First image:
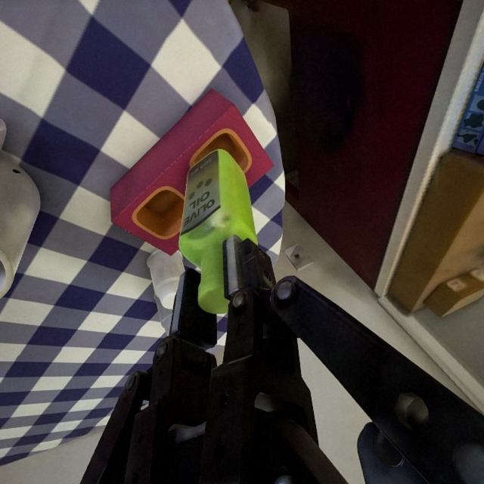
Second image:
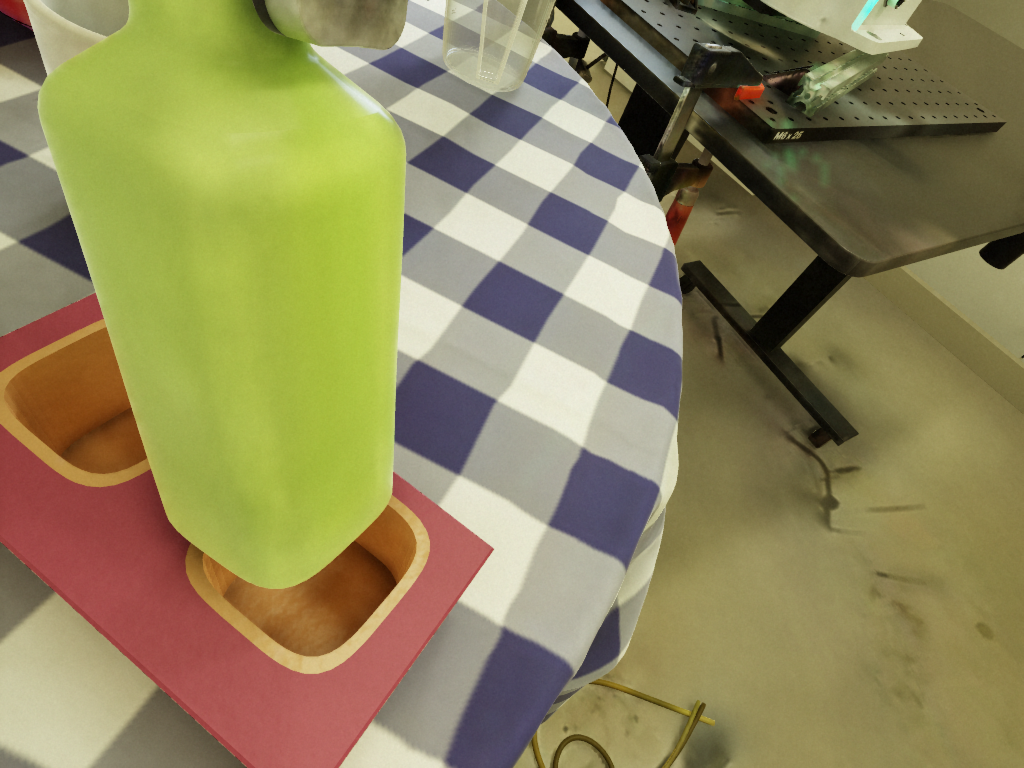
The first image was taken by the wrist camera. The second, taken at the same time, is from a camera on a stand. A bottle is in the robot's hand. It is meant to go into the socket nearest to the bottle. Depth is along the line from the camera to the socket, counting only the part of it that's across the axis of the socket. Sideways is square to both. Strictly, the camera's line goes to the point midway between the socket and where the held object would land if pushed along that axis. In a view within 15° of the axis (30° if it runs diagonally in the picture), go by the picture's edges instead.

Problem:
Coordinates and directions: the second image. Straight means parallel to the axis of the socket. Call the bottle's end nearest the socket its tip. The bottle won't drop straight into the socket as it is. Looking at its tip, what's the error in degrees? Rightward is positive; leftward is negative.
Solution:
+3°
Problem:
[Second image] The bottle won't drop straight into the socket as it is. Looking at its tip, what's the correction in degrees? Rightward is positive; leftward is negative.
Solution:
-3°
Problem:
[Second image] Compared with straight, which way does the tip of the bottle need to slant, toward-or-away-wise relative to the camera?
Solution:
Away from the camera
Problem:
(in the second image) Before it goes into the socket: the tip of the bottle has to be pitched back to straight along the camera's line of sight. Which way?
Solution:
Away from the lens
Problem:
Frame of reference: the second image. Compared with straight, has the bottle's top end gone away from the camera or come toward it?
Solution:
Away
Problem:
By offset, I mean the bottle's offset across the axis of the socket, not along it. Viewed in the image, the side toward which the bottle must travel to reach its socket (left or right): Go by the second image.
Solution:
Right
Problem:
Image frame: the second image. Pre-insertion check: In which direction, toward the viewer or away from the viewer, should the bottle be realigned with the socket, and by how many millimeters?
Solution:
Toward the viewer, 7.6 mm
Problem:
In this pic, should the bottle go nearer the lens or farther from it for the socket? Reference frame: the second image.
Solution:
Nearer
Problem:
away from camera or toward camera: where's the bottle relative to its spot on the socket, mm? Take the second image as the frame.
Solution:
away from camera, 7.6 mm
